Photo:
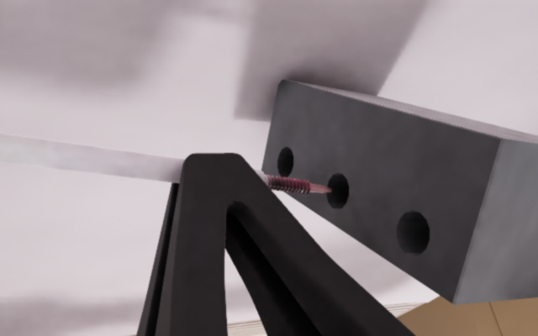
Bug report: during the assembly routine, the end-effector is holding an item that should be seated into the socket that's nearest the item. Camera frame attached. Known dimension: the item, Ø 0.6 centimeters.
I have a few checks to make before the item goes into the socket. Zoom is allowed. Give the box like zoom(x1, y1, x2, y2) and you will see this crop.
zoom(260, 110, 390, 240)
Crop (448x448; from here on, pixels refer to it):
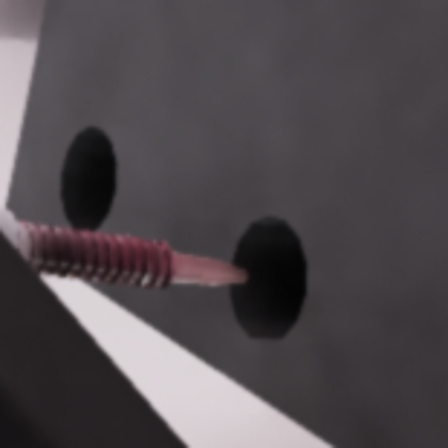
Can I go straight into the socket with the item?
Not yet. Tilt the item's rear end 3.3° down in the image, pivoting on its leading end. Shift the item 2.3 mm away from the camera. Then guide it straight in.
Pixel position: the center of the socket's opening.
(267,279)
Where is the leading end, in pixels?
(247,276)
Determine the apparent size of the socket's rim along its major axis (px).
126
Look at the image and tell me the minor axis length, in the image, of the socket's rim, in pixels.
77
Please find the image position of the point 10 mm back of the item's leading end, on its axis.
(143,263)
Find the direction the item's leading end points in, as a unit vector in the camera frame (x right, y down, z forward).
[0.87, 0.13, 0.47]
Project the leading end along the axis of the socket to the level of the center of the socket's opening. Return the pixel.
(284,278)
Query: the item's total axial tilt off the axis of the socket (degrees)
3.5
